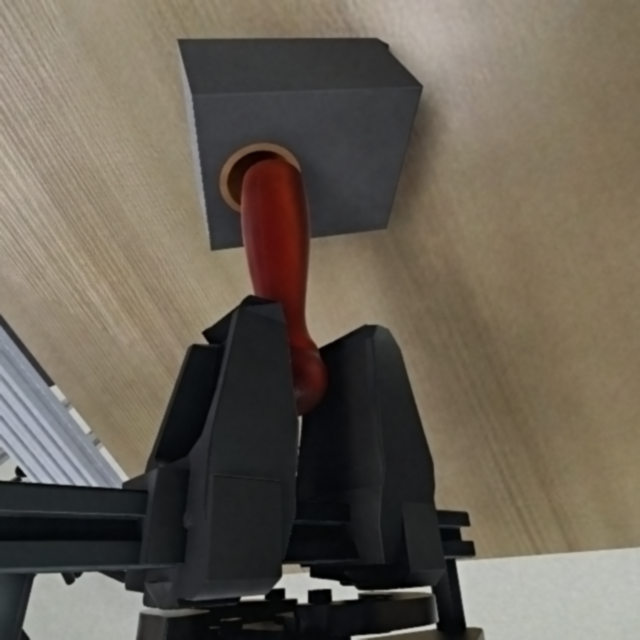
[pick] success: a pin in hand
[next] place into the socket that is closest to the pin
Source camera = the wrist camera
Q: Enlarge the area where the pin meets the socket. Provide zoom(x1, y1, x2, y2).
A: zoom(100, 90, 370, 360)
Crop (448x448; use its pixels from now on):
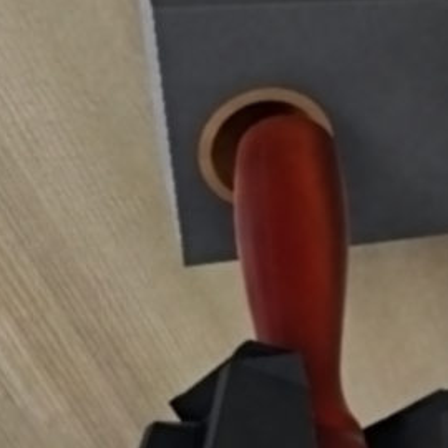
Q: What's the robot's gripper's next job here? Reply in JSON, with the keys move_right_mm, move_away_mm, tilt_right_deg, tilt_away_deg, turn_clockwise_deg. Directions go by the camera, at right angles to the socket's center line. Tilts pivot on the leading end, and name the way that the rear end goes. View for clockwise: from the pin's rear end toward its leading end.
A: {"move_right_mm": -3.4, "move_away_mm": 3.3, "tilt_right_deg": 12, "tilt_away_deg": -5, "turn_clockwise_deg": 0}
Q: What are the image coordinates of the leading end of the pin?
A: (287, 153)
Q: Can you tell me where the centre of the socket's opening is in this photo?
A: (267, 152)
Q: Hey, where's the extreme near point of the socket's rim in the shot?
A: (248, 104)
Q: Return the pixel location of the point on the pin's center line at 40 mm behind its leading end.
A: (299, 337)
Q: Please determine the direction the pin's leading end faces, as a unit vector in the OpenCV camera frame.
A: [-0.10, -0.85, 0.52]
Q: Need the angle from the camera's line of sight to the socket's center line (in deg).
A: 35.0 deg
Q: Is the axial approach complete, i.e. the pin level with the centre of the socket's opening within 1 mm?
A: no
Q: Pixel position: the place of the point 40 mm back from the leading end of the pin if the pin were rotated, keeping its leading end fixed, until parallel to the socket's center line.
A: (349, 308)
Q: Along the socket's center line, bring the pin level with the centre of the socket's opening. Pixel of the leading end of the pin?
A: (278, 131)
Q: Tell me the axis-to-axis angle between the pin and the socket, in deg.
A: 13.2 deg
